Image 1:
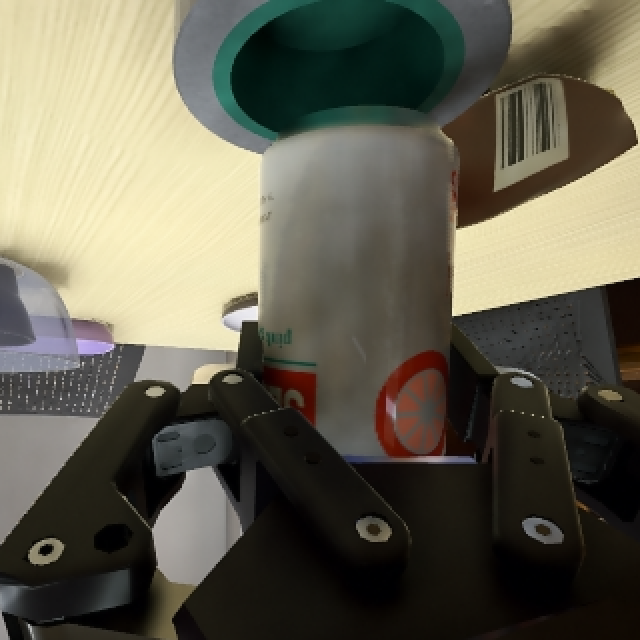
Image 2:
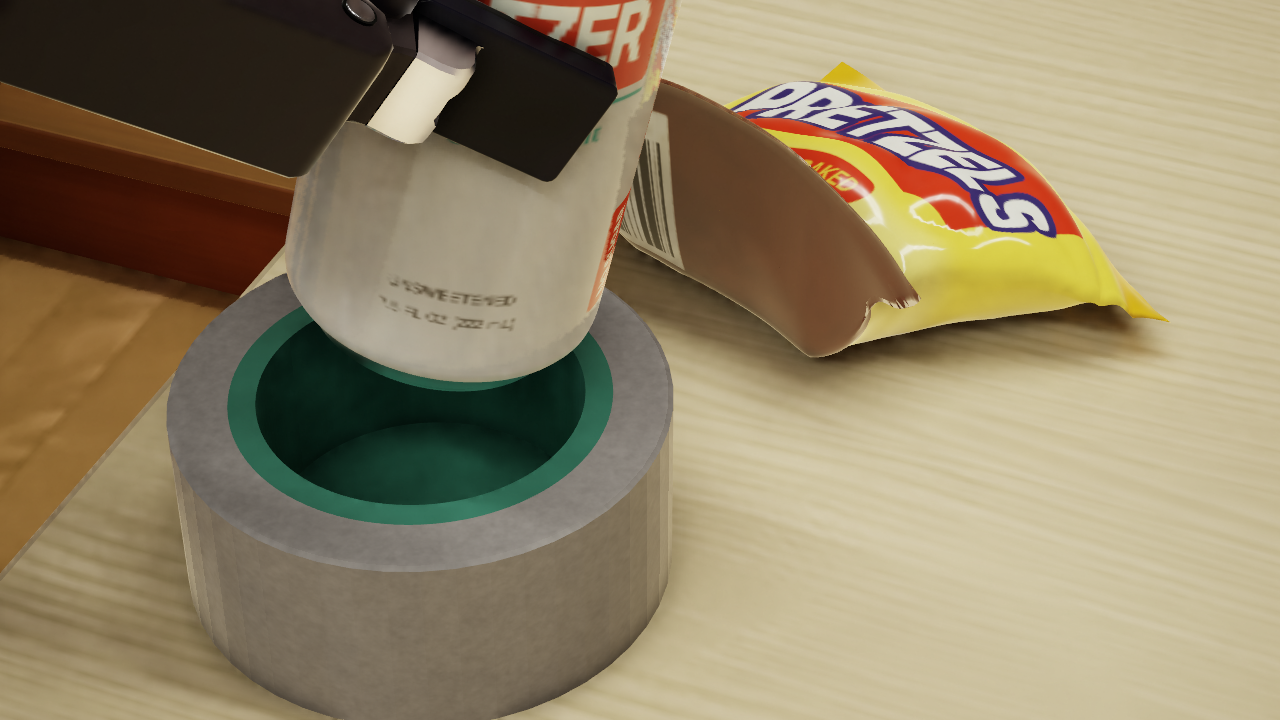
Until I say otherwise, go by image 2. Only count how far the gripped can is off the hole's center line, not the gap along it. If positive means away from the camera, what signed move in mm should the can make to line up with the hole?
-6.9 mm
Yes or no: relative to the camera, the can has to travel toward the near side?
Yes
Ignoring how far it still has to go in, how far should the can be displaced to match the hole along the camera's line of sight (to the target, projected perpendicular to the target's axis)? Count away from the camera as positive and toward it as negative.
-6.9 mm
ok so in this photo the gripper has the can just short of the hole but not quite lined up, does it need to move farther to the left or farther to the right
farther to the left
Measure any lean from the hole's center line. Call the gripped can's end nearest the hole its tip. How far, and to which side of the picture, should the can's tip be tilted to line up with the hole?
12.6° to the right
